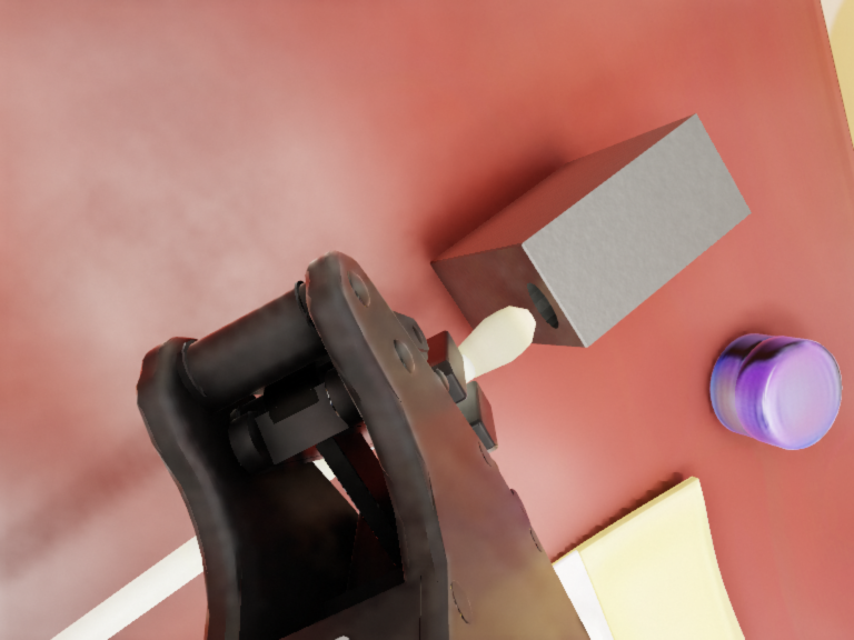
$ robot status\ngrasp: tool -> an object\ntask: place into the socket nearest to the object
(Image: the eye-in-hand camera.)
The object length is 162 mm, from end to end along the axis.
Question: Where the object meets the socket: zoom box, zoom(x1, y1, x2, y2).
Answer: zoom(440, 240, 590, 390)
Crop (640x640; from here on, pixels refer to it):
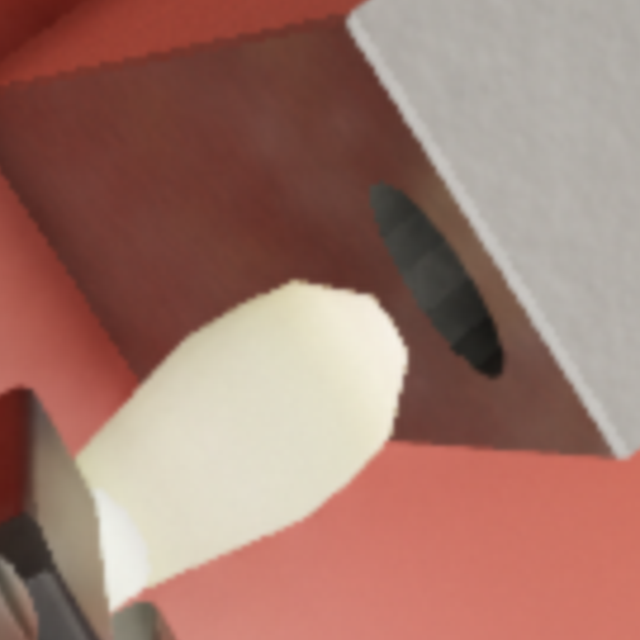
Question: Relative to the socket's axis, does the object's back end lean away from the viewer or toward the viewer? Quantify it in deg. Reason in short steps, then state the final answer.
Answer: If it were straight, the object would be seen about 69° from end-on
It's seen about 72° from end-on
Its back end leans 72 - 69 = 3° away from the viewer, so its leading end points toward the viewer
Answer: 3 deg away
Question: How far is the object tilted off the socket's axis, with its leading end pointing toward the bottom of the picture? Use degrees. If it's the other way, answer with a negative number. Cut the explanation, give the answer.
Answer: 3
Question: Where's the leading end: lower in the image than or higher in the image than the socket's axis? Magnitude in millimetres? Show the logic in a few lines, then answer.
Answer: Leading end at (385, 328), socket at (437, 281)
Gap along the axis ≈ 3.8 mm
Pushed straight in, it lands at (440, 285)
Its miss has a component of 4.9 px toward the bottom of the picture
Scale that way ≈ 19.76 px/mm
Offset = 4.9 / 19.76 = 0.2 mm
Answer: 0.2 mm lower
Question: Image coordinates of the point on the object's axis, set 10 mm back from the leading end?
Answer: (229, 439)
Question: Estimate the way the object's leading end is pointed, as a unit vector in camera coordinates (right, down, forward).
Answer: [0.81, -0.56, 0.20]
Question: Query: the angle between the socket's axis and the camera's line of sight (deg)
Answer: 67
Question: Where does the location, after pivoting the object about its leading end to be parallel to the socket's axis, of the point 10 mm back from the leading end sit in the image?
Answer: (237, 444)
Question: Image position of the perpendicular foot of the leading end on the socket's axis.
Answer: (383, 324)
